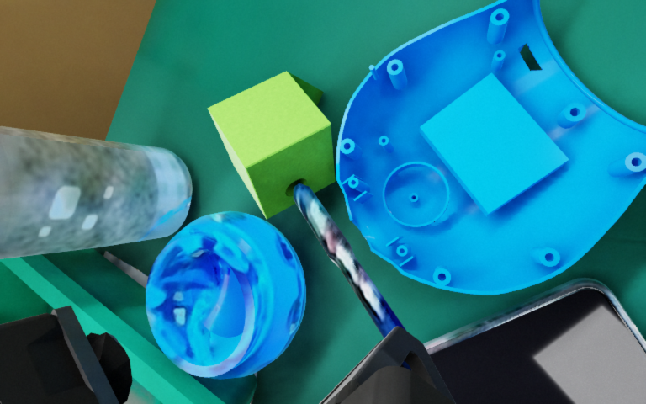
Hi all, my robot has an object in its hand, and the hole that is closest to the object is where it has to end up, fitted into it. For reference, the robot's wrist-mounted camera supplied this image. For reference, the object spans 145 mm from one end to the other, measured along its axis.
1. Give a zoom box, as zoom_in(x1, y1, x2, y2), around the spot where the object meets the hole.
zoom_in(250, 160, 350, 260)
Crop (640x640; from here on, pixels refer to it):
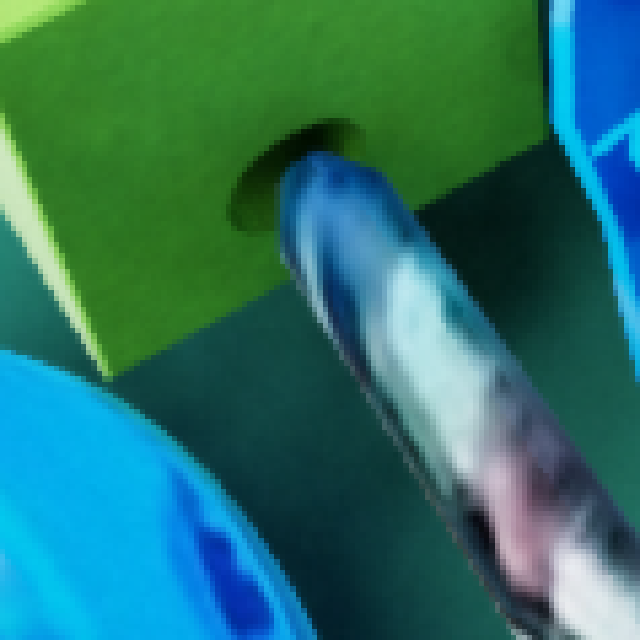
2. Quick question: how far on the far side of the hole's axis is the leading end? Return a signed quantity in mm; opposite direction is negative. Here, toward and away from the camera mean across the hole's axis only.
-3.8
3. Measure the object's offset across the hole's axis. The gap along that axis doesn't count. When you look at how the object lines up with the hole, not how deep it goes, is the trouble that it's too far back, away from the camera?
No
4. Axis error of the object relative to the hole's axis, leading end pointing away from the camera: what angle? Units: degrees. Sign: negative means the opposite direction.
6
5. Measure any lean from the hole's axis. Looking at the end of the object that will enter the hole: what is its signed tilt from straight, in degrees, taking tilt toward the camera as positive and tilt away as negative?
-6°
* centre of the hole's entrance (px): x=296, y=177
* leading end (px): x=305, y=174
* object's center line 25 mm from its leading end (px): x=430, y=362
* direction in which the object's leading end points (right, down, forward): [-0.47, -0.68, 0.56]
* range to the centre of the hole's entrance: 23.7 cm
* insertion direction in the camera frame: [-0.52, -0.72, 0.47]
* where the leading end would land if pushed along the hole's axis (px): x=292, y=154
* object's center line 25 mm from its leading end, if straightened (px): x=443, y=371
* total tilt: 6 deg
